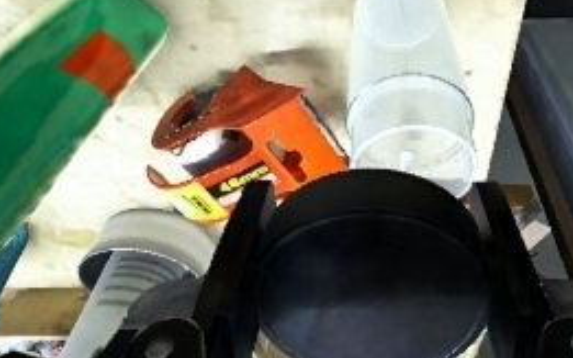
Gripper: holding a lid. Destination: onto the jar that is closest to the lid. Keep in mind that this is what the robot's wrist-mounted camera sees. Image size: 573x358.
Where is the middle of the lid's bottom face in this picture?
(371, 257)
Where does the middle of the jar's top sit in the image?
(413, 171)
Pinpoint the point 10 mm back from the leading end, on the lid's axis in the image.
(371, 296)
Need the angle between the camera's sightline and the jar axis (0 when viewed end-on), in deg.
50°
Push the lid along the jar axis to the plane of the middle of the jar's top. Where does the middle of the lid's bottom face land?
(372, 139)
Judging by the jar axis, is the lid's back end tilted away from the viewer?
No
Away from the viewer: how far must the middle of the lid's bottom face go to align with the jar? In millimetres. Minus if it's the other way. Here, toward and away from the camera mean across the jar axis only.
15.2
